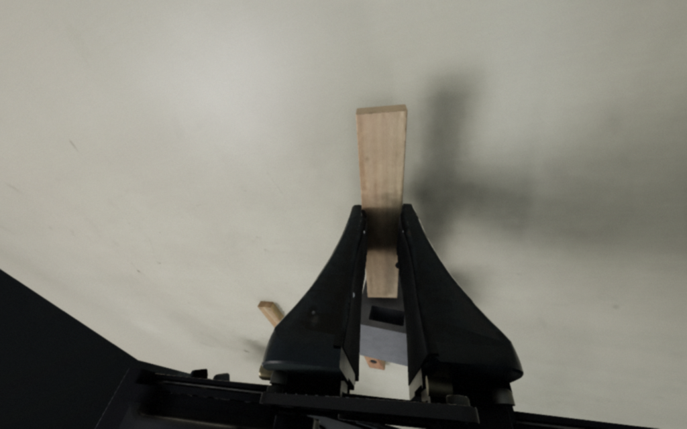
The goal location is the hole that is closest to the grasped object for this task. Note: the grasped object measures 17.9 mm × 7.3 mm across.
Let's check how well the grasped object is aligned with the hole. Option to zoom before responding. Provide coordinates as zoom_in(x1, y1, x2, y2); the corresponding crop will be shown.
zoom_in(320, 200, 480, 360)
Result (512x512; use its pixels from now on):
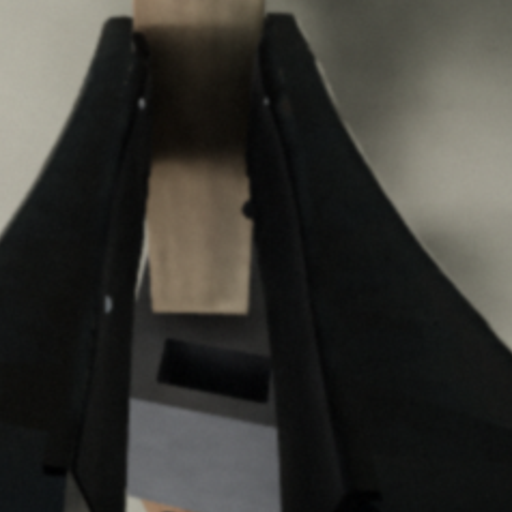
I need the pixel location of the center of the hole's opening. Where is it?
(214, 369)
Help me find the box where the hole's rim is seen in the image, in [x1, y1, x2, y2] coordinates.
[156, 338, 272, 404]
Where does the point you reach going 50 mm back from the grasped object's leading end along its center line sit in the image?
(197, 104)
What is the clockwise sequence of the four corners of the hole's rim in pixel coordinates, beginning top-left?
(165, 338), (272, 357), (267, 404), (156, 382)
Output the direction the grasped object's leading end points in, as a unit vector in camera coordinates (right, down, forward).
[0.10, 0.79, 0.60]
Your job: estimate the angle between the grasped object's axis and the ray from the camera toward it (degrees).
35°
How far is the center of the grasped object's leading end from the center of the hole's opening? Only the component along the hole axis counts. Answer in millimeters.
4.8 mm
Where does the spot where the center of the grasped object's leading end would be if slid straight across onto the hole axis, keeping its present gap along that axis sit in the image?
(214, 355)
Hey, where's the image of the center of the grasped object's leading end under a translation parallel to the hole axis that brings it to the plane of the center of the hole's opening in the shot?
(200, 312)
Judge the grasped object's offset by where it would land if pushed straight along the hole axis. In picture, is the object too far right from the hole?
No
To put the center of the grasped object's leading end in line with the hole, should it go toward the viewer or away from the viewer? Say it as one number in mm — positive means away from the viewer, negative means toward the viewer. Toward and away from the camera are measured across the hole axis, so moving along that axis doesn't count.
-12.2
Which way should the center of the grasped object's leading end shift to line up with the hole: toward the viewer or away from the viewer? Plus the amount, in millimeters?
toward, 12.2 mm
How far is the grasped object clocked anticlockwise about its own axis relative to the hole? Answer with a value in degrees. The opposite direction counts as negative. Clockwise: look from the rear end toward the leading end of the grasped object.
11
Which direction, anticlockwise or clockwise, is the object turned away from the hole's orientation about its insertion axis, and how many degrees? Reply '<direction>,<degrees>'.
anticlockwise,11
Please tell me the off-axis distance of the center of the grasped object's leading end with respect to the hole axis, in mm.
12.4 mm
